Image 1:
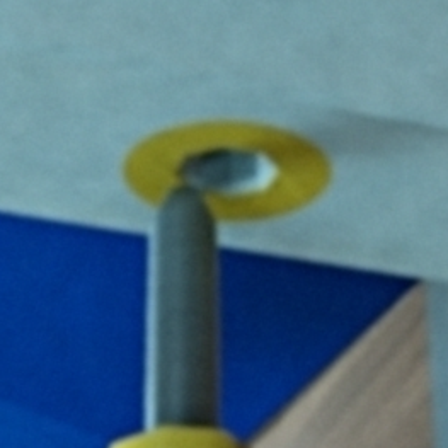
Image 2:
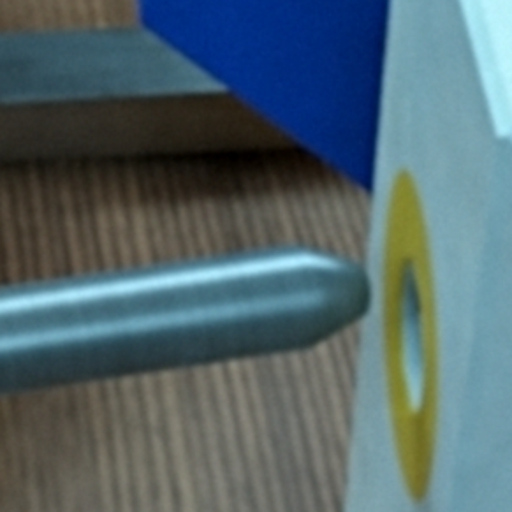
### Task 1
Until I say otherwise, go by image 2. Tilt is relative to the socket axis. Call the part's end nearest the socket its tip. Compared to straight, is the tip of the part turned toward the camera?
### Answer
No
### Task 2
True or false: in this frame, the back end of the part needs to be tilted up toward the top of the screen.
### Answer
True
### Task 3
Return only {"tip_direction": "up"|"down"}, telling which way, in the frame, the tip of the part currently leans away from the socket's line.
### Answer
{"tip_direction": "up"}
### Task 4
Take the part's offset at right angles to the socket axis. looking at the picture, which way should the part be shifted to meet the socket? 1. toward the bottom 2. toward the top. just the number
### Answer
1
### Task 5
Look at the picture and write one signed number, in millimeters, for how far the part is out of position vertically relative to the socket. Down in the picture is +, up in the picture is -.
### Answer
-3.8 mm
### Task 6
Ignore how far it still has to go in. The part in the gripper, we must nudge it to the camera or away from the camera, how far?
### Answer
Away from the camera, 3.9 mm.
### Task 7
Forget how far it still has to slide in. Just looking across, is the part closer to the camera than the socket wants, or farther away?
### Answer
closer
